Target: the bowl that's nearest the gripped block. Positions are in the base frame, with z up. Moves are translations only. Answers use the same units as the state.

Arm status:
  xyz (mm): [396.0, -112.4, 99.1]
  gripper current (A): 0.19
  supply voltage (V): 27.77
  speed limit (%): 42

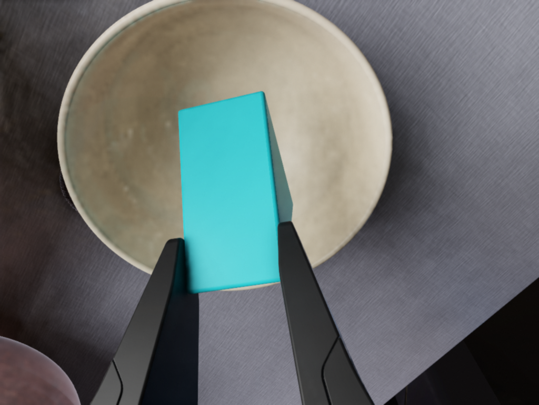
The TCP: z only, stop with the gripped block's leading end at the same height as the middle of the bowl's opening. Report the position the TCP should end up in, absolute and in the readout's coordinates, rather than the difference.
[396.0, -112.4, 89.6]
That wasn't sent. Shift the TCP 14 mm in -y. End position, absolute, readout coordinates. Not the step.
[396.0, -126.4, 99.1]
